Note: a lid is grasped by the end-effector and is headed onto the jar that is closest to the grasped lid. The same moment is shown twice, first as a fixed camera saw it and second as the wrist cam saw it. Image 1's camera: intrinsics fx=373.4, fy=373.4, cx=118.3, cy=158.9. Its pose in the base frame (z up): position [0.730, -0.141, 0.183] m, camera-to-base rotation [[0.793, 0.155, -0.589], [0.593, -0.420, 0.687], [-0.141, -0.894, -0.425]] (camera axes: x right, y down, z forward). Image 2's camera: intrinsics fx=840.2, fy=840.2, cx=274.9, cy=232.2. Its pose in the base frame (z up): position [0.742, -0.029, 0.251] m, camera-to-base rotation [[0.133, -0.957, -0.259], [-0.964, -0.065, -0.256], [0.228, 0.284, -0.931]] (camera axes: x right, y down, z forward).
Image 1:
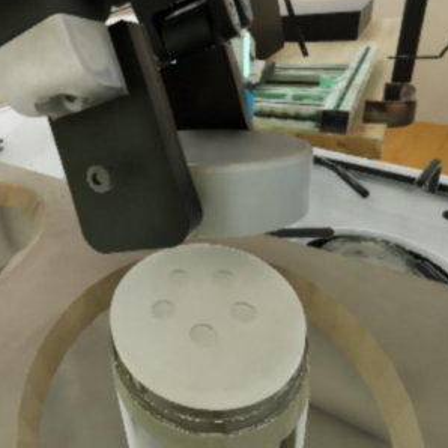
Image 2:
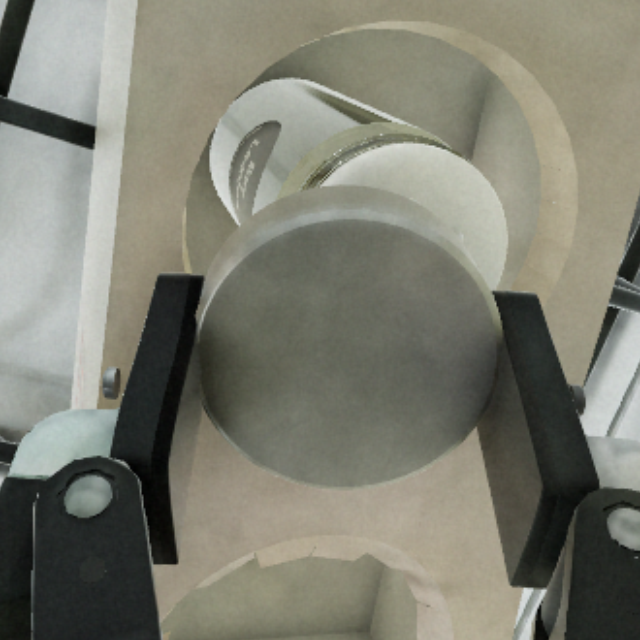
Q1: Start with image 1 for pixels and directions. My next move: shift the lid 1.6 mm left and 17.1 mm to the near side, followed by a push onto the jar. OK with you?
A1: No. Swing the lid's back end 3° left and 14° to the near side, pivoting on its leading end. Then make that move, and push it straight on.
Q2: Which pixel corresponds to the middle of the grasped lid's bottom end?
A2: (202, 198)
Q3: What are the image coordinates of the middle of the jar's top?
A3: (201, 301)
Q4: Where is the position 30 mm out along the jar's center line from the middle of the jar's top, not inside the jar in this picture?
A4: (193, 176)
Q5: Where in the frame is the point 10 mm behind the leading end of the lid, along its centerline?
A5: (202, 156)
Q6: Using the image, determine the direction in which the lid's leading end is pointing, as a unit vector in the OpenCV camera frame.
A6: [0.05, 0.98, 0.21]
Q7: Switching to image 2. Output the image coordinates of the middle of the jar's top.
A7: (407, 258)
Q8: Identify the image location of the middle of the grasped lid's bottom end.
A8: (341, 321)
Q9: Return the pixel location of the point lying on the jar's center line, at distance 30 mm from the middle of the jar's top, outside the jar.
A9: (486, 324)
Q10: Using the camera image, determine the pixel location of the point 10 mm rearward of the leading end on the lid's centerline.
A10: (345, 350)
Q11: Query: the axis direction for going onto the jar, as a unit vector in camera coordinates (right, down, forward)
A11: [-0.23, -0.28, 0.93]
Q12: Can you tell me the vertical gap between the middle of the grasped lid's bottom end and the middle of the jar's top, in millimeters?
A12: 14.5 mm
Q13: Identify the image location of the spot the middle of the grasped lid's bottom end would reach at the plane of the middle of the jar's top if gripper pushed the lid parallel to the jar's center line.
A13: (315, 289)
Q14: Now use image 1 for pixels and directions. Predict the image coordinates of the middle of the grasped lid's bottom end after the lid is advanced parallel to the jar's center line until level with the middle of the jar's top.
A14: (205, 247)
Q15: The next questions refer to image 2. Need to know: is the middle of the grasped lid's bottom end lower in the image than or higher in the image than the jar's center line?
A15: lower
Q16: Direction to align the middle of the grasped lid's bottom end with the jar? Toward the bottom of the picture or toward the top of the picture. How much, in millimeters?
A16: up, 4.3 mm
